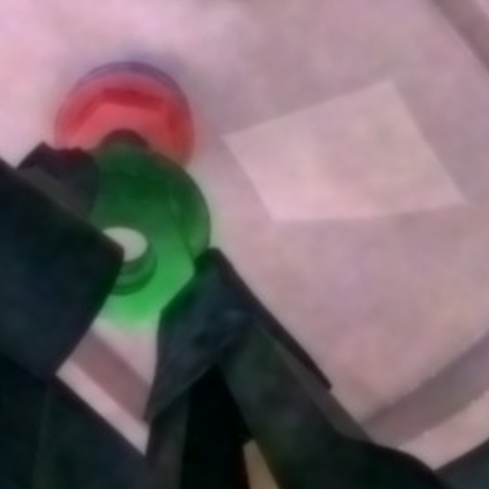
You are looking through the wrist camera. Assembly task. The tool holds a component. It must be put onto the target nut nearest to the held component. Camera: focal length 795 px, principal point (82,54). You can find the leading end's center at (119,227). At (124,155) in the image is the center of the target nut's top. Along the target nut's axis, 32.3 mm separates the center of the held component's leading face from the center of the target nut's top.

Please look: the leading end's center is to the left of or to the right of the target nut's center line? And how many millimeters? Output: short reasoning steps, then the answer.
Leading end at (119,227), target nut at (124,155)
Gap along the axis ≈ 32.3 mm
Pushed straight on, it lands at (119,163)
Its miss has a component of 4.6 px to the left
Scale that way ≈ 4.35 px/mm
Offset = 4.6 / 4.35 = 1.1 mm
Final answer: 1.1 mm left
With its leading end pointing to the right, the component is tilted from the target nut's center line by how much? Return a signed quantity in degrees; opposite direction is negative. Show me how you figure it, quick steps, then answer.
Leading end at (119,227)
10 mm back along its center line: (119,253)
If it were straight, that would be at (119,252)
The difference has a component of 0.1 px to the left
At about 5.6 px/mm, that's 0.1 / 5.6 = 0.0 mm
Its tail end leans asin(0.0 / 10) = 0° that way
Final answer: 0
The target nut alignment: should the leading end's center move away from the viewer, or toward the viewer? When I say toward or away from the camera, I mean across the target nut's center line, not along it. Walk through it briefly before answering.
Leading end at (119,227), target nut at (124,155)
Gap along the axis ≈ 32.3 mm
Pushed straight on, it lands at (119,163)
Its miss has a component of 7.6 px away from the viewer
Scale that way ≈ 4.08 px/mm
Offset = 7.6 / 4.08 = 1.9 mm
Final answer: toward
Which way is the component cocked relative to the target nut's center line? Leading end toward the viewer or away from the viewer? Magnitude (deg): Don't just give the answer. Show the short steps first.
If it were straight, the component would be seen about 26° from end-on
It's seen about 27° from end-on
Its tail end leans 27 - 26 = 1° away from the viewer, so its leading end points toward the viewer
Final answer: 1° toward
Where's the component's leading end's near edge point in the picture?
(119,142)
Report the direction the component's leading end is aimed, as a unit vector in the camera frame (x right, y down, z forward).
[0.05, -0.26, 0.97]
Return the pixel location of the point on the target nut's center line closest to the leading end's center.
(125,218)
